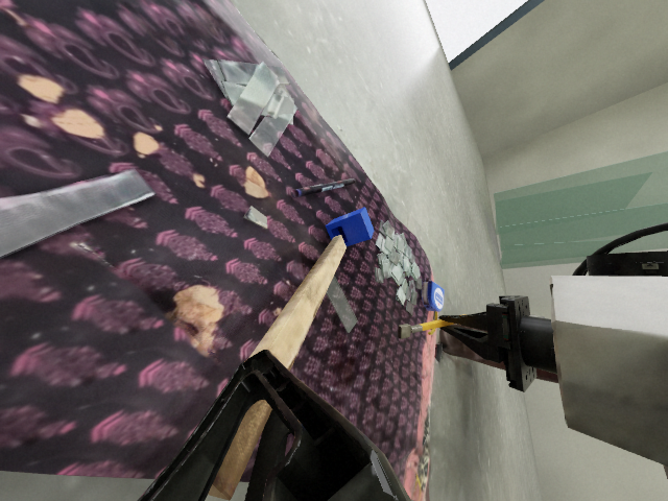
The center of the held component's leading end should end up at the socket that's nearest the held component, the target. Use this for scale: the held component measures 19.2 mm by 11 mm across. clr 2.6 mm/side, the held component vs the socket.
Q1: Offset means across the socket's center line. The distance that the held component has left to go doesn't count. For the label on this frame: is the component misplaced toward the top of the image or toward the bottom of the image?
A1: Bottom
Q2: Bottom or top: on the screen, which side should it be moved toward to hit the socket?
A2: top
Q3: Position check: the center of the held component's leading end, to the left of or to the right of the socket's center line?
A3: Right
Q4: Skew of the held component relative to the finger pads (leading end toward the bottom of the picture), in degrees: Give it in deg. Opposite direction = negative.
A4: 0
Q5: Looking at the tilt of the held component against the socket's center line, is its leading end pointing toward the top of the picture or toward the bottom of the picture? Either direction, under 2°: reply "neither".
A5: neither
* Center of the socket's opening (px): (339, 235)
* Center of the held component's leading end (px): (340, 242)
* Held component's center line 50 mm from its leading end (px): (330, 259)
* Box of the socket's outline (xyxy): [330, 225, 348, 245]
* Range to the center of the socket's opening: 26.7 cm
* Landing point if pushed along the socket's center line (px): (343, 238)
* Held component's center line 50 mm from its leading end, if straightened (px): (328, 257)
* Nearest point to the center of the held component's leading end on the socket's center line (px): (335, 239)
